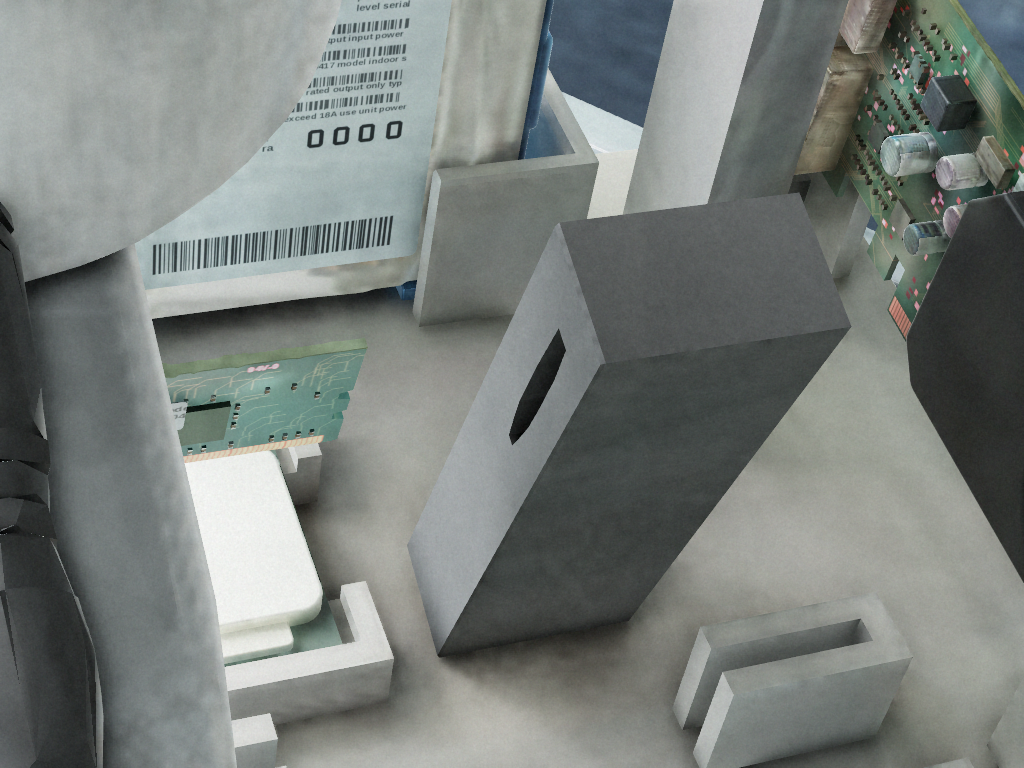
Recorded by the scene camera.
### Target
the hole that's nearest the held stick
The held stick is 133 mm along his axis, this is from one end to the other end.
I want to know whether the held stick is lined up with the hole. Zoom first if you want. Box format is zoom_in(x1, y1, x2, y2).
zoom_in(120, 60, 650, 590)
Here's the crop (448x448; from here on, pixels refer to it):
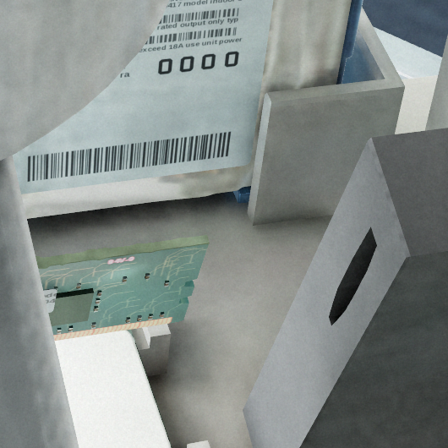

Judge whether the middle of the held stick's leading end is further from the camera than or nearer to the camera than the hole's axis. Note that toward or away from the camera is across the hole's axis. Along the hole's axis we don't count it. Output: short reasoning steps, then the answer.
Leading end at (195, 280), hole at (351, 281)
Gap along the axis ≈ 24.2 mm
Pushed straight in, it lands at (322, 261)
Its miss has a component of 25.1 px further from the camera
Scale that way ≈ 1.84 px/mm
Offset = 25.1 / 1.84 = 13.6 mm
Answer: further

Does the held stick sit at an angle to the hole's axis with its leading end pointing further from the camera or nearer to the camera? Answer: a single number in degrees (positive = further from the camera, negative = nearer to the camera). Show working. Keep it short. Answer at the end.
If it were straight, the held stick would be seen about 76° from end-on
It's seen about 76° from end-on
Its tail end leans 76 - 76 = 0°
Answer: 0

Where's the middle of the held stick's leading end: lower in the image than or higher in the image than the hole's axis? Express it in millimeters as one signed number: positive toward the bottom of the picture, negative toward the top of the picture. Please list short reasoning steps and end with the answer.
Leading end at (195, 280), hole at (351, 281)
Gap along the axis ≈ 24.2 mm
Pushed straight in, it lands at (322, 261)
Its miss has a component of 23.9 px toward the top of the picture
Scale that way ≈ 5.62 px/mm
Offset = 23.9 / 5.62 = 4.3 mm
Answer: -4.3
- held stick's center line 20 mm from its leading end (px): (83, 296)
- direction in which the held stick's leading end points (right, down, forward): [0.94, -0.14, 0.31]
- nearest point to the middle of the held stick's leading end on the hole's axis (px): (218, 301)
